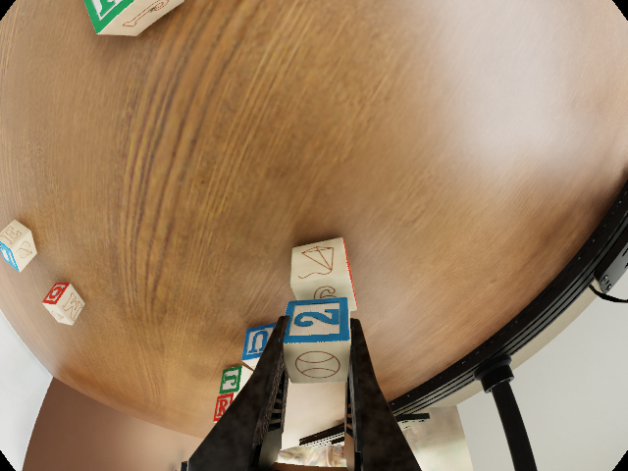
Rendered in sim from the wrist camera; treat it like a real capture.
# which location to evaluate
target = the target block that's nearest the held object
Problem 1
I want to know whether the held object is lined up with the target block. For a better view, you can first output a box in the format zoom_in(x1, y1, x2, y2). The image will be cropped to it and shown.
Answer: zoom_in(230, 230, 410, 410)
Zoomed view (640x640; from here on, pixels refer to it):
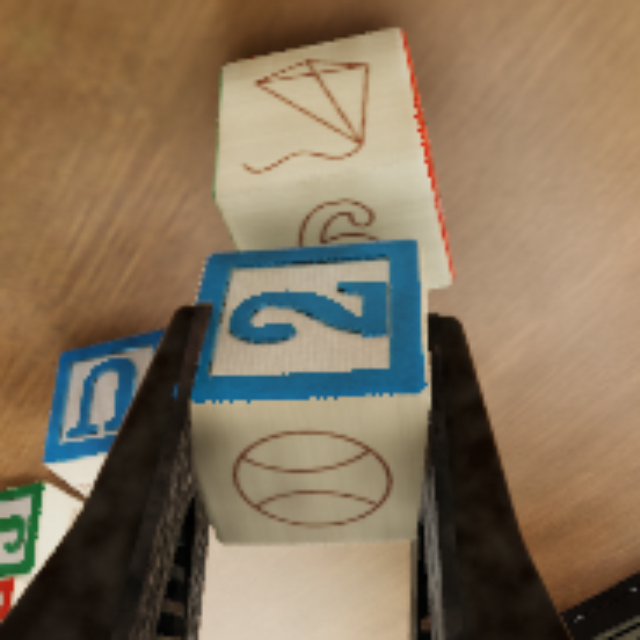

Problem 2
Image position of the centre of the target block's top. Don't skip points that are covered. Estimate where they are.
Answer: (341, 247)

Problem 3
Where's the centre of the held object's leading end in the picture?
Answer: (325, 322)

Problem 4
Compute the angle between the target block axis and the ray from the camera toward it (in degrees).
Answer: 50°

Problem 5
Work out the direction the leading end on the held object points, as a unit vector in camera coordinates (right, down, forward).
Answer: [0.07, -0.39, 0.92]

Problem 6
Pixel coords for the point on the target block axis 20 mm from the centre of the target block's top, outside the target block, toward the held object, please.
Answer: (349, 362)

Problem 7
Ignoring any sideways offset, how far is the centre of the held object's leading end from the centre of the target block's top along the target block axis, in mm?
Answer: 6.8 mm

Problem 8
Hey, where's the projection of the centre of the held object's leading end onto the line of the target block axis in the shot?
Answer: (344, 284)

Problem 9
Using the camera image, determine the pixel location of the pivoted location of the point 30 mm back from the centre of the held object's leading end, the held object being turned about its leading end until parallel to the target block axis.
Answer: (335, 506)

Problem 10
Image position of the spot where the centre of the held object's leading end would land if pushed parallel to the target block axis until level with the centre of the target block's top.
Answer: (323, 286)

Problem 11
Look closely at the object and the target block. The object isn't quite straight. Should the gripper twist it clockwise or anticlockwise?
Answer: anticlockwise

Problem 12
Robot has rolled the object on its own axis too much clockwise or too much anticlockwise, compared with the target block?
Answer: clockwise

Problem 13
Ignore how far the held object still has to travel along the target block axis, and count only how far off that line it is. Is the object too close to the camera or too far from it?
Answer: Too far

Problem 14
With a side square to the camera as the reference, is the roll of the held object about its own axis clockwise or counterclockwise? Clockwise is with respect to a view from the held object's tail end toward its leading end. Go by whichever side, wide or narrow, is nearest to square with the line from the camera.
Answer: counterclockwise

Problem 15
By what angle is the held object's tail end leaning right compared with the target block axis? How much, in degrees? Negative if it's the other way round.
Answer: -5

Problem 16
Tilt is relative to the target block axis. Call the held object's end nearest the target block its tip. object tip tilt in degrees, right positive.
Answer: 5

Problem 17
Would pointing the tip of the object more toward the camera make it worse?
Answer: No

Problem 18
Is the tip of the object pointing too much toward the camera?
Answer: No
